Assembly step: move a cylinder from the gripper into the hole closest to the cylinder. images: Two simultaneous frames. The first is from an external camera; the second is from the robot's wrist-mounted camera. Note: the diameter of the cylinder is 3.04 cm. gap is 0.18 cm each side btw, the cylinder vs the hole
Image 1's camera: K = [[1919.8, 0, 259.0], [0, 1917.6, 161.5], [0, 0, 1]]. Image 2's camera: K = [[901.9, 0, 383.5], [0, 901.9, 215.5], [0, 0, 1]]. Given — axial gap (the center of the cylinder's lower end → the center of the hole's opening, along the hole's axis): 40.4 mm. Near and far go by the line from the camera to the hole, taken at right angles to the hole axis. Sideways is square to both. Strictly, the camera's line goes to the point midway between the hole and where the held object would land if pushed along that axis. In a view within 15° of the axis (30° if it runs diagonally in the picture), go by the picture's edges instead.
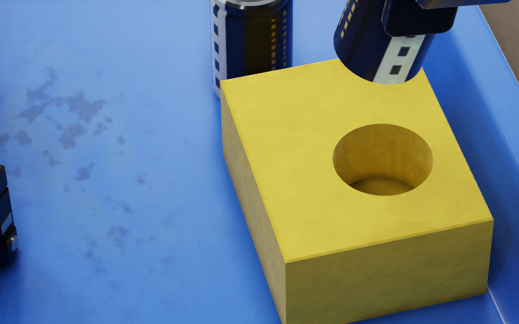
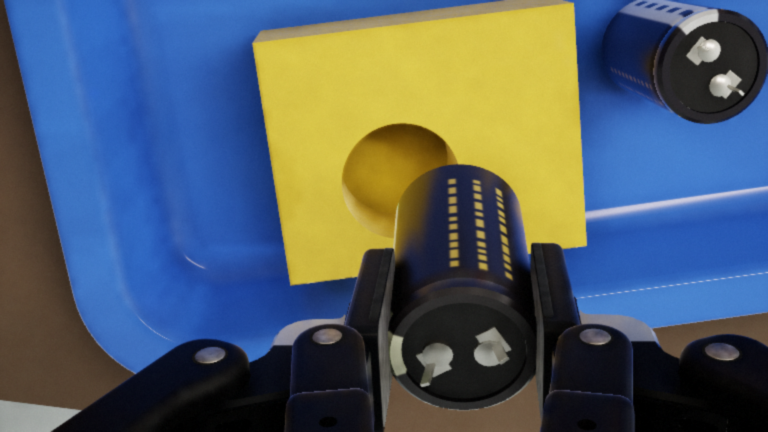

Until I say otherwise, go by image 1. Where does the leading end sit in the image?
(377, 50)

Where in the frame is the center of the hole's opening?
(382, 159)

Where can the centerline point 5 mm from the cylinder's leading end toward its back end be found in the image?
(381, 40)

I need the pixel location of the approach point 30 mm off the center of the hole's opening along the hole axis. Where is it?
(385, 95)

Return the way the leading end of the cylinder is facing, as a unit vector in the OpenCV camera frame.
[-0.24, 0.61, 0.76]

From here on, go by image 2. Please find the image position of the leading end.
(458, 218)

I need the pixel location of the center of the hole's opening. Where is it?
(401, 182)

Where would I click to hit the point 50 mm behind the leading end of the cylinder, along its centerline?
(463, 348)

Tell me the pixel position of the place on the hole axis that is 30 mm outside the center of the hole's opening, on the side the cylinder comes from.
(411, 211)

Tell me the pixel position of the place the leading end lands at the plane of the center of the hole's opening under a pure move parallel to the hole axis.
(437, 177)

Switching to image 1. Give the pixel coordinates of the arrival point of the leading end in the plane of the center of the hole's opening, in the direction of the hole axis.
(374, 137)

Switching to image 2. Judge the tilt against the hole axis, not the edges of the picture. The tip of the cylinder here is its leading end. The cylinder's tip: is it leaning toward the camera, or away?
toward

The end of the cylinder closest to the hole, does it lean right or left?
It leans right.

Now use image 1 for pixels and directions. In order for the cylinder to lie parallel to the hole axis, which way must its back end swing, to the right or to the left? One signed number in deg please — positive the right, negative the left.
-15
